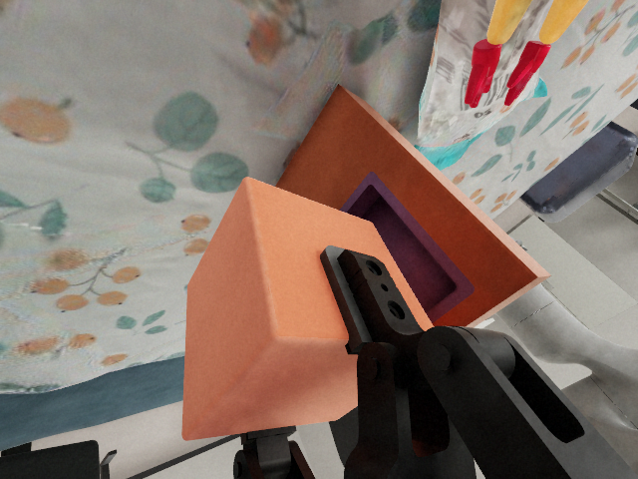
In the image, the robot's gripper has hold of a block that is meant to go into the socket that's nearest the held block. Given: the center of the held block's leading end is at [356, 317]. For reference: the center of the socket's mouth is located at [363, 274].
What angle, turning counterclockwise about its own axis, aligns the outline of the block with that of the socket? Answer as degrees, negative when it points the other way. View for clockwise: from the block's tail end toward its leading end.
0
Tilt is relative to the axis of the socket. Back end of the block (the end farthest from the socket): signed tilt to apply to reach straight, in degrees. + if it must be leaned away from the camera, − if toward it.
-7°
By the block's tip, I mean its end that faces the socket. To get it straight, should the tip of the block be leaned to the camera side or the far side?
Lean it 7° to the far side.
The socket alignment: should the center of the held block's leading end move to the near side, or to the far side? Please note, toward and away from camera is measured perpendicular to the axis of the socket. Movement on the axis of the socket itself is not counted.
Far side
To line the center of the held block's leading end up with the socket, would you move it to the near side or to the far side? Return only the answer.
Far side
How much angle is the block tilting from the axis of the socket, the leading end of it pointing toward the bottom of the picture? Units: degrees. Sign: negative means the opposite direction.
11
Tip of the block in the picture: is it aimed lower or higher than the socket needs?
lower
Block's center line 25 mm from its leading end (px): [315, 312]
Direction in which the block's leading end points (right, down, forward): [0.80, 0.23, 0.55]
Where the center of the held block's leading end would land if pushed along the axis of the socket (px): [376, 313]
